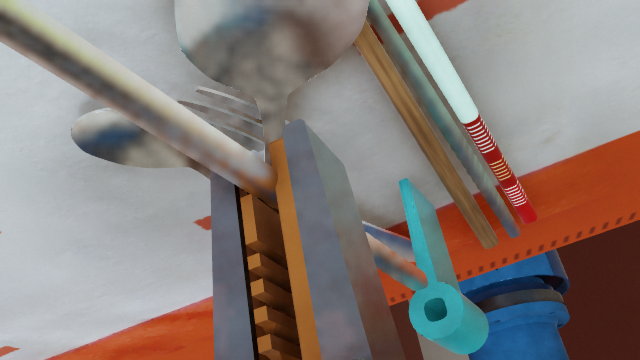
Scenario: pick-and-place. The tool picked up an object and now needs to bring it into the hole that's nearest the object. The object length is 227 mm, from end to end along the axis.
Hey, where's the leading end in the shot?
(419, 281)
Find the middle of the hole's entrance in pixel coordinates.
(435, 309)
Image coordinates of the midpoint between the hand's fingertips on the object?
(279, 163)
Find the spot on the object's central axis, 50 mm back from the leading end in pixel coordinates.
(361, 244)
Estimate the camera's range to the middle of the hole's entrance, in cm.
19.8 cm
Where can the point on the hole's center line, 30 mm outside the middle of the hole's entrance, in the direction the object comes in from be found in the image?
(399, 285)
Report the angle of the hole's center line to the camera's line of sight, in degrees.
23°
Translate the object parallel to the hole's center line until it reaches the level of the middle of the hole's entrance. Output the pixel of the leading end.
(443, 299)
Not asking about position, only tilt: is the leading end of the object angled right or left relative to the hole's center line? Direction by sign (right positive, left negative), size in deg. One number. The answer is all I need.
-6
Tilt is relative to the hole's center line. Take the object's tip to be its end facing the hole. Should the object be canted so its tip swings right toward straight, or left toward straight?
Right
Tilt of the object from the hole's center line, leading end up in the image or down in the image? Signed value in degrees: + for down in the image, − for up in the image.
-6
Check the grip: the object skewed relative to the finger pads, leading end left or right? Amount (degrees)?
Left, 1°
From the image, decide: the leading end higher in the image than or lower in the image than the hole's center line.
Higher
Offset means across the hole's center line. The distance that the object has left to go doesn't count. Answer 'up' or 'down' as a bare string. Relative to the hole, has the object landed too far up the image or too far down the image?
up
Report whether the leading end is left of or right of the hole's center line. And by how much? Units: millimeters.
Right, 2.9 mm
